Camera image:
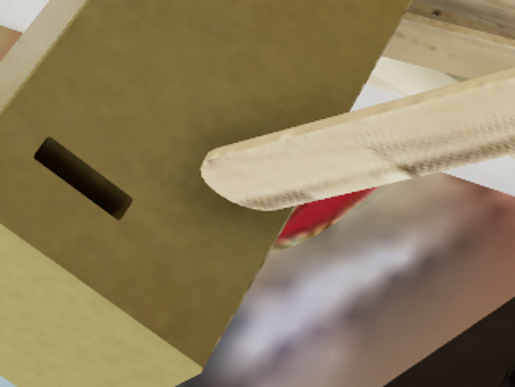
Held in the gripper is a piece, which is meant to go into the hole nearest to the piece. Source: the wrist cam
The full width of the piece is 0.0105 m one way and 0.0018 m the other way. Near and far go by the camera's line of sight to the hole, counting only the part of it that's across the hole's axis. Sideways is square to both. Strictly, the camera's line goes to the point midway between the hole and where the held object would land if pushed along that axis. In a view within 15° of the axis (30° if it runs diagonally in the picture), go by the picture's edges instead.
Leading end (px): (218, 186)
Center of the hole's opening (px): (84, 178)
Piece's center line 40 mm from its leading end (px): (467, 123)
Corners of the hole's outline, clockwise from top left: (48, 135), (134, 199), (119, 221), (32, 157)
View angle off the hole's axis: 33°

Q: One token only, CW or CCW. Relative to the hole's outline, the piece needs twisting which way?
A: CW

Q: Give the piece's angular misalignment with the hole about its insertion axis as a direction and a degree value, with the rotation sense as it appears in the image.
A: anticlockwise 8 deg

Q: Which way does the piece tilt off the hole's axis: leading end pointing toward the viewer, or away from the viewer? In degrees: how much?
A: 0°

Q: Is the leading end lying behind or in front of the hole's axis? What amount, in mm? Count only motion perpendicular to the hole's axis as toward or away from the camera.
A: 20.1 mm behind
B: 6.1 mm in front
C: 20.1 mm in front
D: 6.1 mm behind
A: D

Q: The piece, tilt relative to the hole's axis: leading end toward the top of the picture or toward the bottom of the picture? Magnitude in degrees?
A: Up, 12°

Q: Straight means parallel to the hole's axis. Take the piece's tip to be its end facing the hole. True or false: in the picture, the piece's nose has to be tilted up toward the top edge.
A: False
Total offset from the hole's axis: 11.0 mm
